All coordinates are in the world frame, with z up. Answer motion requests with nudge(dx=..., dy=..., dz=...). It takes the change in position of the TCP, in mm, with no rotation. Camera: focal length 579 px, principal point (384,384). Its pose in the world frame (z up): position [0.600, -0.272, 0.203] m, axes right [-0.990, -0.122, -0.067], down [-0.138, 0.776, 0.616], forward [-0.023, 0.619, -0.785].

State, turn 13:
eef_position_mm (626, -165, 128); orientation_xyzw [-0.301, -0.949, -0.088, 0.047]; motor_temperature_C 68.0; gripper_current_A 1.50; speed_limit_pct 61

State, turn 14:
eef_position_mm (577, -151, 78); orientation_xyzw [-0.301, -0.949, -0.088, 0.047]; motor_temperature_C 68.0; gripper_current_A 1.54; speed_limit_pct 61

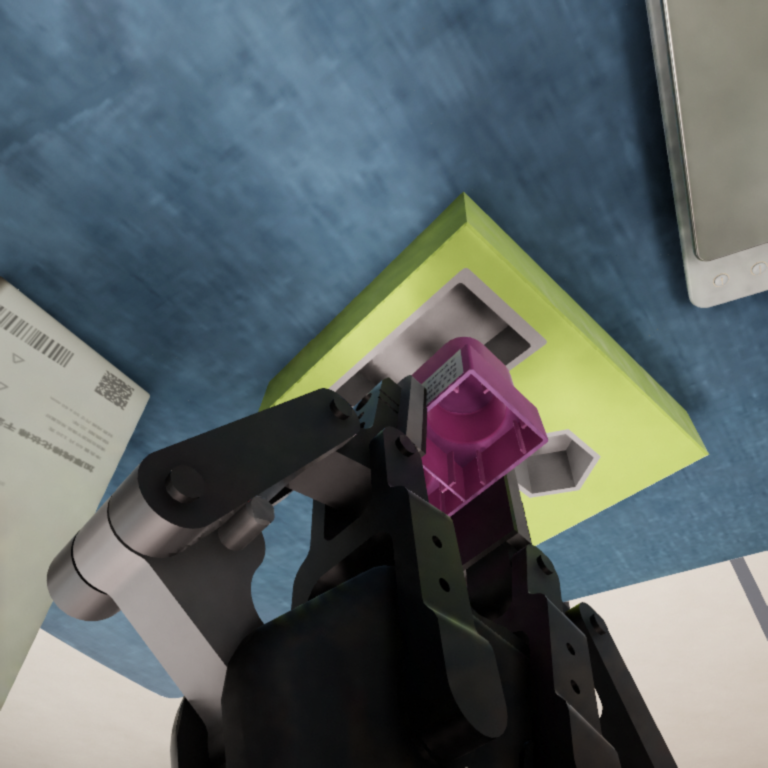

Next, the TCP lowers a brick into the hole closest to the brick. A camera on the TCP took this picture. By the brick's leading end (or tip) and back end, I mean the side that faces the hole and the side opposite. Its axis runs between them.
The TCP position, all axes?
(577, -151, 78)
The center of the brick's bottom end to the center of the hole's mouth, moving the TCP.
nudge(dx=1, dy=0, dz=-22)
